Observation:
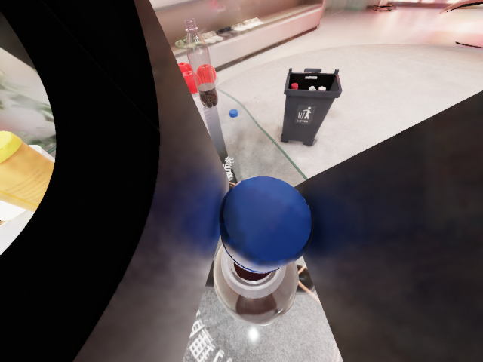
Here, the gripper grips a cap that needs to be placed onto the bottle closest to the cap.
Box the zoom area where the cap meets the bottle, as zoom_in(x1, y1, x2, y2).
zoom_in(180, 120, 360, 300)
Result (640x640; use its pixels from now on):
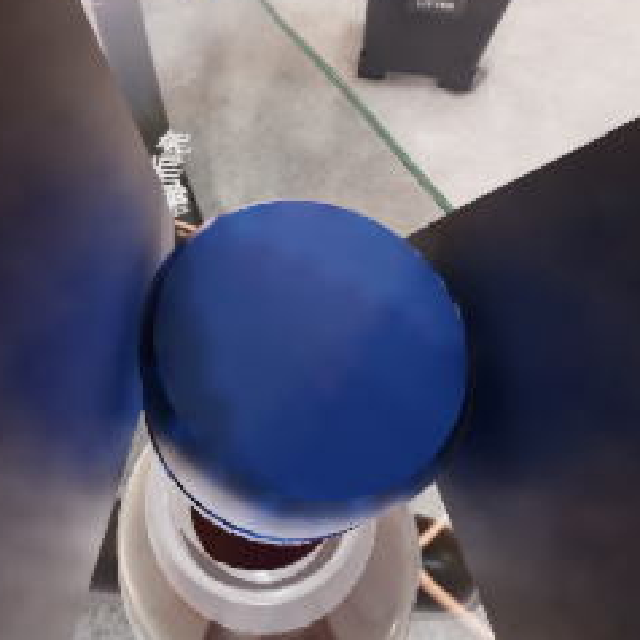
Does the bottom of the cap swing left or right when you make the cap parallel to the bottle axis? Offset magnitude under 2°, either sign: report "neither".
right
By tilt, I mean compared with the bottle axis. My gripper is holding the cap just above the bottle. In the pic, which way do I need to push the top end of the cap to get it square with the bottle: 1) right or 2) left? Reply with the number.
2
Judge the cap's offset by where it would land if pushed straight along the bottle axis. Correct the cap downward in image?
Yes
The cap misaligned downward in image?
No
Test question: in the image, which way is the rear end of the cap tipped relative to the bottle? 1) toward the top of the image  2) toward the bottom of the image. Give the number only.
2
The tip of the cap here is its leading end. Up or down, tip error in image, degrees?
Up 3.0°
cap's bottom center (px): (278, 389)
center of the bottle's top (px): (254, 464)
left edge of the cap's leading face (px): (143, 388)
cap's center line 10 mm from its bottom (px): (292, 362)
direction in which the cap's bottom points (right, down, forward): [-0.05, 0.54, 0.84]
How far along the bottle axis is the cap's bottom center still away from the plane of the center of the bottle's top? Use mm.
Hard to tell when looking along the axis: roughly 0 to 8 mm. A side view would help.
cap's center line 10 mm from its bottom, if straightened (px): (278, 357)
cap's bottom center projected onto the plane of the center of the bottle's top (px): (278, 407)
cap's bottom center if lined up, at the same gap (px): (252, 450)
